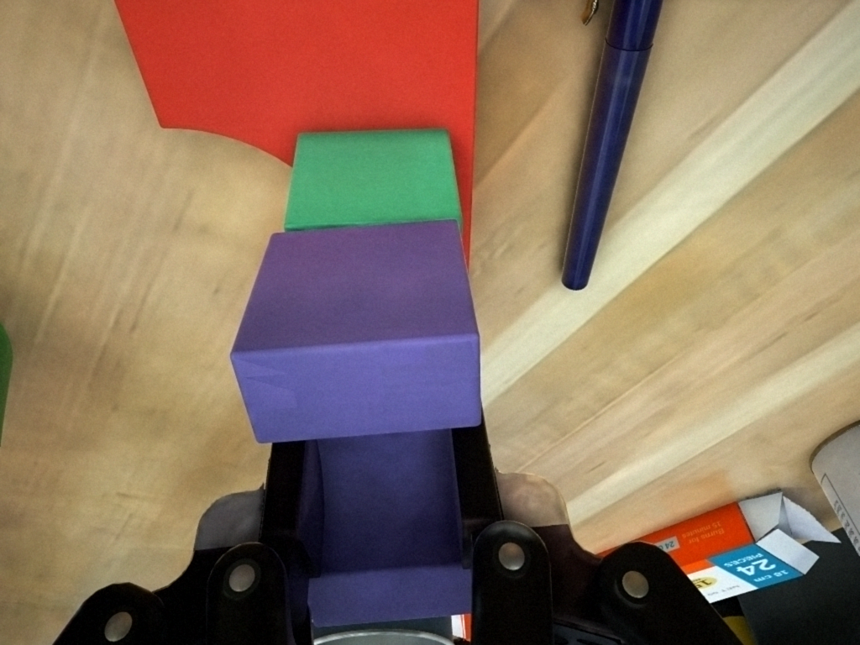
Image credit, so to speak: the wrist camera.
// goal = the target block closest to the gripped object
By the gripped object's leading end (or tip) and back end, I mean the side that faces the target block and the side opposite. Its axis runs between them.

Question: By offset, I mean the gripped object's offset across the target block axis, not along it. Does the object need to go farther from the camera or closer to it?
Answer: Farther from the camera, by 1.6 mm.
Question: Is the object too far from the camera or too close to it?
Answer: Too close to the camera, by 1.6 mm.
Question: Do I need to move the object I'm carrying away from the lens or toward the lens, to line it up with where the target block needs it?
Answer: I need to move it away from the lens.
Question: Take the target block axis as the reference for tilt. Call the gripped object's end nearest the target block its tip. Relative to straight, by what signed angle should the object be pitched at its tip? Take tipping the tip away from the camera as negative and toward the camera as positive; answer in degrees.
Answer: +12°
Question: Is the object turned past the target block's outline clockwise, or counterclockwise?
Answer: counterclockwise
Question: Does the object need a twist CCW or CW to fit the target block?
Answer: It needs a 2° twist CW.
